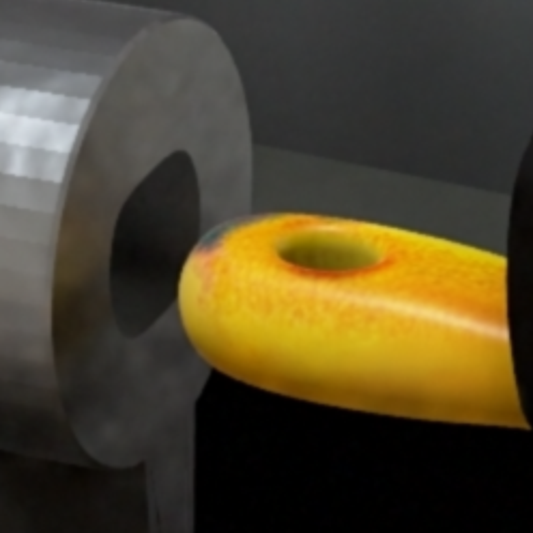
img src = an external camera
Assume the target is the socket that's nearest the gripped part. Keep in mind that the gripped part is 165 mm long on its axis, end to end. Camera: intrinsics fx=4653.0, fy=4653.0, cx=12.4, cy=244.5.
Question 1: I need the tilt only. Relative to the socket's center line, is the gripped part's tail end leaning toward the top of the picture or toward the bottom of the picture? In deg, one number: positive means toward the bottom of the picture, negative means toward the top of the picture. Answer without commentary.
1

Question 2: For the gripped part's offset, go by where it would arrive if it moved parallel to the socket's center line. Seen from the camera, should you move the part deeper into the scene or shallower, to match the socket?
Deeper

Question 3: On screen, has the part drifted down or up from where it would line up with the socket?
Down

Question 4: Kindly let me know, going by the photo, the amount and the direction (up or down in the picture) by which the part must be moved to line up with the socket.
Up, 3 mm

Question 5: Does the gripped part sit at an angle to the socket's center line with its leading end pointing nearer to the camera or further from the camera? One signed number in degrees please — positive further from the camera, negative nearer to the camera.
0

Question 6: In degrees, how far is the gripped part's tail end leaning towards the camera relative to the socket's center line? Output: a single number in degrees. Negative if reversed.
0
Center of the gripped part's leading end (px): [182, 280]
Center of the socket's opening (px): [155, 244]
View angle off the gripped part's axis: 66 degrees
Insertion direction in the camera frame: [-0.88, -0.16, 0.44]
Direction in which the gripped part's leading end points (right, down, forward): [-0.88, -0.17, 0.45]
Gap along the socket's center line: 7 mm
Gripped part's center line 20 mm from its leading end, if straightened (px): [367, 314]
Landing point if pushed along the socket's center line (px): [121, 269]
